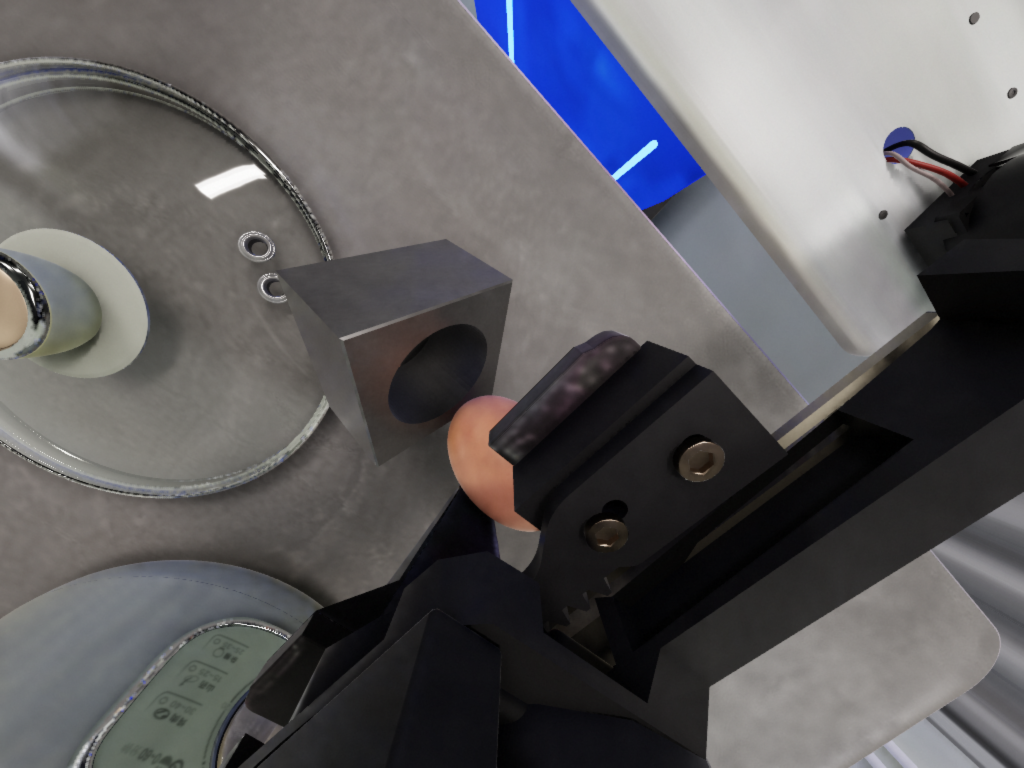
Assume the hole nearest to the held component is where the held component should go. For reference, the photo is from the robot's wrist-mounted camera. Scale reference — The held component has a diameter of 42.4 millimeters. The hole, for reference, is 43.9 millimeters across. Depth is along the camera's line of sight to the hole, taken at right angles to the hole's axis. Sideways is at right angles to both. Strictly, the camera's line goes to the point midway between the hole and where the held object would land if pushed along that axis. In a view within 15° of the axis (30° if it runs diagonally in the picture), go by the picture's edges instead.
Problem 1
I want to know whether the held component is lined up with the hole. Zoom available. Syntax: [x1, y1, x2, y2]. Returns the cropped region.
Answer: [340, 280, 580, 520]
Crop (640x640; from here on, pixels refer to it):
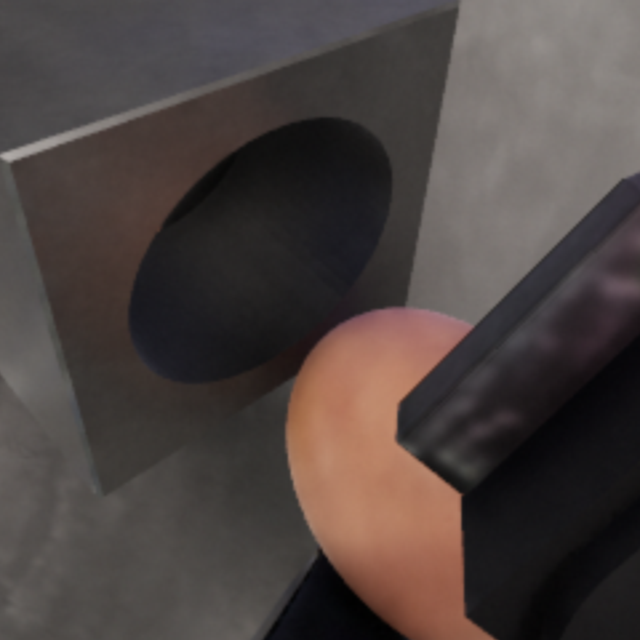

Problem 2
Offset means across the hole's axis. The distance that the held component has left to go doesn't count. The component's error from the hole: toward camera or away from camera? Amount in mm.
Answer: Away from camera, 27.8 mm.

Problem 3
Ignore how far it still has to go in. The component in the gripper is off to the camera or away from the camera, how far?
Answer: Away from the camera, 27.8 mm.

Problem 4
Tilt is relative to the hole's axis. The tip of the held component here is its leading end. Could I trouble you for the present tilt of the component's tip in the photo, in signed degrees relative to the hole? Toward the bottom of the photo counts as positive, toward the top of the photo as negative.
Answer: -8°

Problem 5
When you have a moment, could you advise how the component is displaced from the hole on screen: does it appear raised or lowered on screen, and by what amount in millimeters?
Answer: Lowered, 2.6 mm

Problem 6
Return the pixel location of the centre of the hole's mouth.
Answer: [275, 258]

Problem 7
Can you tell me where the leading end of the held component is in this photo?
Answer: [336, 337]

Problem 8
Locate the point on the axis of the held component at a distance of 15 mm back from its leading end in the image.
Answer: [389, 404]

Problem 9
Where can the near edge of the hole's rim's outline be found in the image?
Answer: [196, 182]

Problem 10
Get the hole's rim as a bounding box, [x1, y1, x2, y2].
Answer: [129, 117, 391, 382]

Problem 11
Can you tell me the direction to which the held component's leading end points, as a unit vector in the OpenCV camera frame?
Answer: [-0.62, -0.69, 0.37]

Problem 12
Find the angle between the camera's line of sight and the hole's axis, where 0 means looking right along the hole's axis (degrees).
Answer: 56°

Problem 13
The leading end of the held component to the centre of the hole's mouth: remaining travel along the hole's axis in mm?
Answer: 1.0 mm

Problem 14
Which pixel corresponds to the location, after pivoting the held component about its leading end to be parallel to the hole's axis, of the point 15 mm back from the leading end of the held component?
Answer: [397, 393]

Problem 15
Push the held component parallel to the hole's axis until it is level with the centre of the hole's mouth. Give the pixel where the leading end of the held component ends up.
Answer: [333, 334]

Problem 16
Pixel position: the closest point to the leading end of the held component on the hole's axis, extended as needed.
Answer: [280, 262]
